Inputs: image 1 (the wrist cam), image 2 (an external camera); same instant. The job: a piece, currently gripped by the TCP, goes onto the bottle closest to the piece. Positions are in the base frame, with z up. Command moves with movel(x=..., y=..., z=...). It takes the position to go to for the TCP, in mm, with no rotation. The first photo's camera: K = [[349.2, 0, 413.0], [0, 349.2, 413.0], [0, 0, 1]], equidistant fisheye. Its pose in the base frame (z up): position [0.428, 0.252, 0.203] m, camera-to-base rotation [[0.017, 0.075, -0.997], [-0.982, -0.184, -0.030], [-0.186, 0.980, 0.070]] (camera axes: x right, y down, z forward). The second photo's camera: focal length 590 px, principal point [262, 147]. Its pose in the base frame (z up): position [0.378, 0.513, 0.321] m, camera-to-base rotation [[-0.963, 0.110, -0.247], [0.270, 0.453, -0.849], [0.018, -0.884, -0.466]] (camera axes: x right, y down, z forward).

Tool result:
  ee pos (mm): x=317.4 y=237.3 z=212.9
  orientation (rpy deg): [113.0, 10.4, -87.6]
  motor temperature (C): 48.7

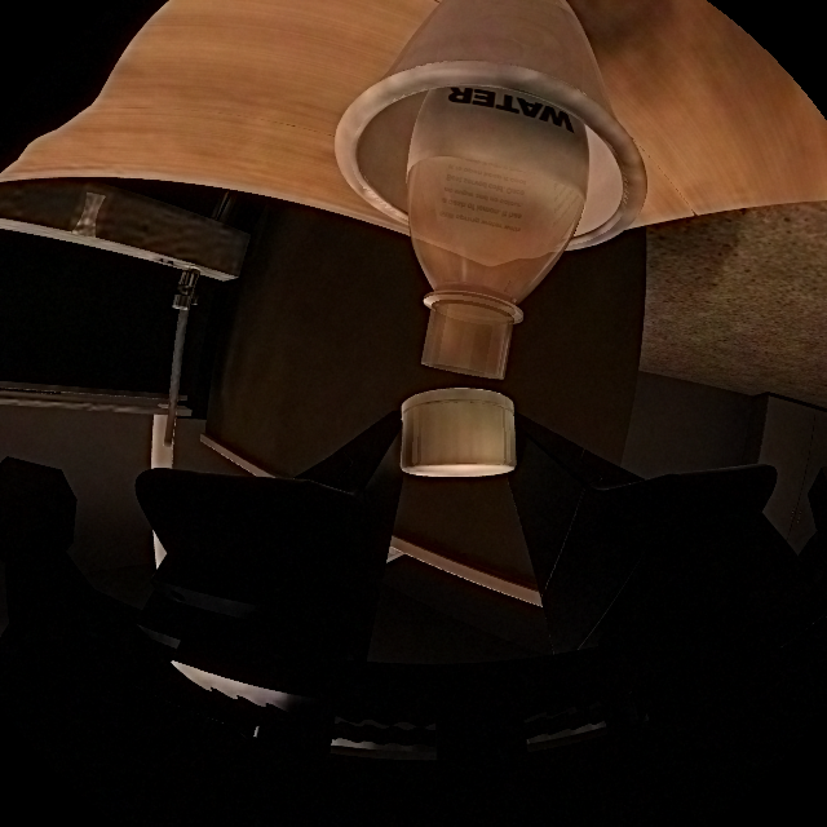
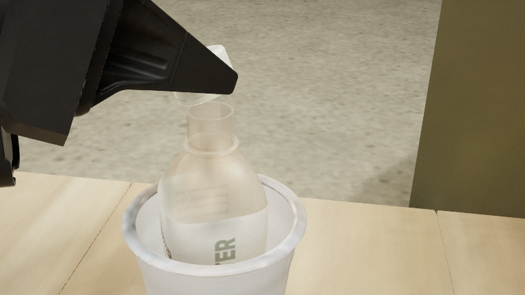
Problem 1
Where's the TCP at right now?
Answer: x=317.4 y=237.3 z=212.9
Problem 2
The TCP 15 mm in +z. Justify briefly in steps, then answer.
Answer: Now at x=317.4 y=237.3 z=212.9
Move by x=0.0 y=0.0 z=15.0
x: 317.4 + 0.0 = 317.4
y: 237.3 + 0.0 = 237.3
z: 212.9 + 15.0 = 227.9
Answer: movel(x=317.4, y=237.3, z=227.9)
